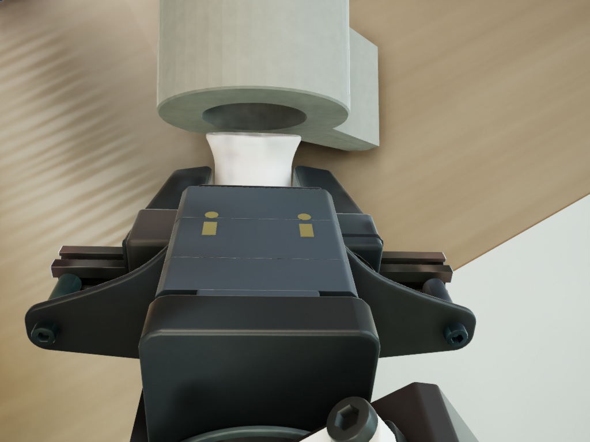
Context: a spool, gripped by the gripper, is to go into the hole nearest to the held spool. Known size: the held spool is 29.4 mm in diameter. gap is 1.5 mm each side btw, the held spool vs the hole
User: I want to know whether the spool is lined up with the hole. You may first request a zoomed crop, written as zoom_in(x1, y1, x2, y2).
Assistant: zoom_in(180, 10, 380, 210)
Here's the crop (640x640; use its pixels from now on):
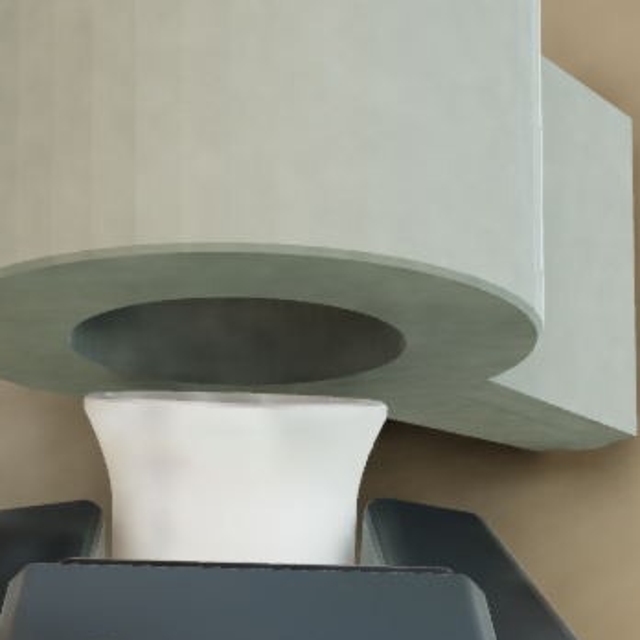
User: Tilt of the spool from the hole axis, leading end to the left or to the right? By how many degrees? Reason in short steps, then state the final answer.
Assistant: Leading end at (236, 397)
10 mm back along its center line: (234, 500)
If it were straight, that would be at (236, 499)
The difference has a component of 1.7 px to the left
At about 10.24 px/mm, that's 1.7 / 10.24 = 0.2 mm
Its back end leans asin(0.2 / 10) = 1° that way, so its leading end points to the right
Answer: 1 degree right
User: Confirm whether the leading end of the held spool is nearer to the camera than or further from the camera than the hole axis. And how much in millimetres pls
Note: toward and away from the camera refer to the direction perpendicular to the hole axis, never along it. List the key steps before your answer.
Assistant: Leading end at (236, 397), hole at (238, 345)
Gap along the axis ≈ 4.5 mm
Pushed straight in, it lands at (236, 352)
Its miss has a component of 6.8 px further from the camera
Scale that way ≈ 2.67 px/mm
Offset = 6.8 / 2.67 = 2.5 mm
Answer: 2.5 mm further
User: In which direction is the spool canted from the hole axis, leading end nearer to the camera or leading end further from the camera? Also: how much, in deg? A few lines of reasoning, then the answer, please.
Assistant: If it were straight, the spool would be seen about 77° from end-on
It's seen about 92° from end-on
Its back end leans 92 - 77 = 15° further from the camera, so its leading end points nearer to the camera
Answer: 15 degrees nearer
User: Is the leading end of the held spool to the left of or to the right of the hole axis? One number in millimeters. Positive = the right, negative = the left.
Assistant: -0.2
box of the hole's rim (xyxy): [69, 297, 405, 385]
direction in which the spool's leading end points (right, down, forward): [0.03, -0.98, -0.19]
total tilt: 15 degrees
